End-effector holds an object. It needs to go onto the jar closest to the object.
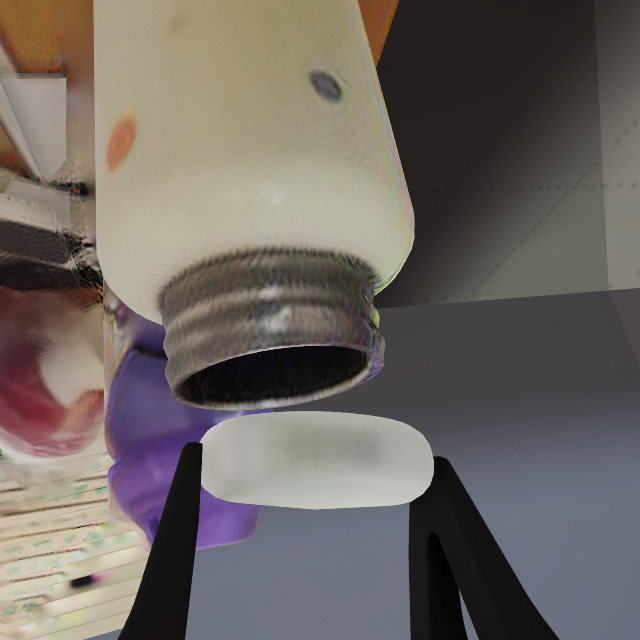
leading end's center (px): (315, 429)
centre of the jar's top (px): (280, 381)
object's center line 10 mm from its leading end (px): (314, 476)
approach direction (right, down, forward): [-0.16, -0.91, 0.37]
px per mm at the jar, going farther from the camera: 1.3
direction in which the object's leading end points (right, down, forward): [0.02, -0.93, 0.36]
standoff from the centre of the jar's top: 11.3 mm
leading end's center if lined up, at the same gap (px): (287, 431)
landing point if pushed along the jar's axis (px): (307, 380)
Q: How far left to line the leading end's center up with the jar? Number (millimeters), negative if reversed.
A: 6.1
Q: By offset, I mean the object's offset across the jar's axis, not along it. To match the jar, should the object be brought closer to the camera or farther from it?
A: Closer
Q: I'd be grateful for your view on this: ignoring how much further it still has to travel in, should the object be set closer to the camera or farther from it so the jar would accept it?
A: closer
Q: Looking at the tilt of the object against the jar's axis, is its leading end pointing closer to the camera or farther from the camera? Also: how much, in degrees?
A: 1 degree closer
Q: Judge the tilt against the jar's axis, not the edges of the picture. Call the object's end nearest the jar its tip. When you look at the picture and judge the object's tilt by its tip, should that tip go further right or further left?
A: The tip should go further left.
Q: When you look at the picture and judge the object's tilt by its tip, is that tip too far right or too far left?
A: The tip is too far right.
